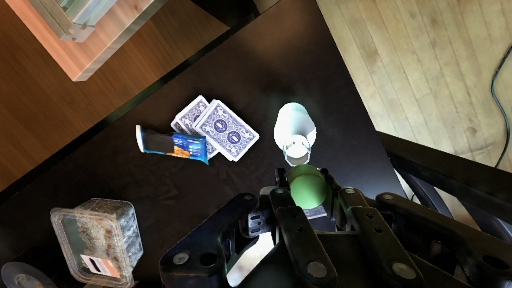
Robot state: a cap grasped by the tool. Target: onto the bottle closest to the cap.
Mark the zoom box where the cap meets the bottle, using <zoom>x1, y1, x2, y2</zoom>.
<zoom>260, 120, 360, 220</zoom>
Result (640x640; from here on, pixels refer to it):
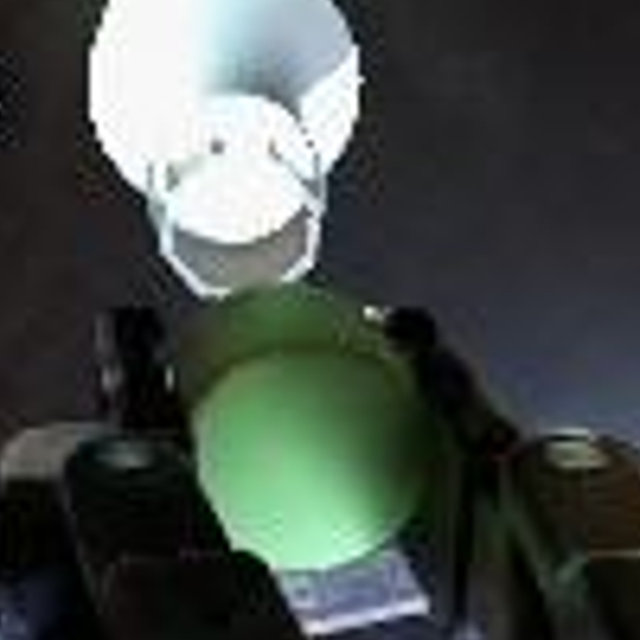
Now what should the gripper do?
Tilt the cap's back end 7 degrees to the left, pivoting on its leading end. Shift the cap 1.7 mm to the left and 7.5 mm nearer to the camera. Then push it straight on.
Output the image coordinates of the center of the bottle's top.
[239, 229]
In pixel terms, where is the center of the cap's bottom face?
[275, 392]
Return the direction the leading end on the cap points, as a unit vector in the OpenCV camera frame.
[0.03, -0.29, 0.96]
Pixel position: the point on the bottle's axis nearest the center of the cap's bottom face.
[252, 335]
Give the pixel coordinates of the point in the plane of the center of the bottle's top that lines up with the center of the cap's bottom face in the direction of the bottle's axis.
[259, 277]
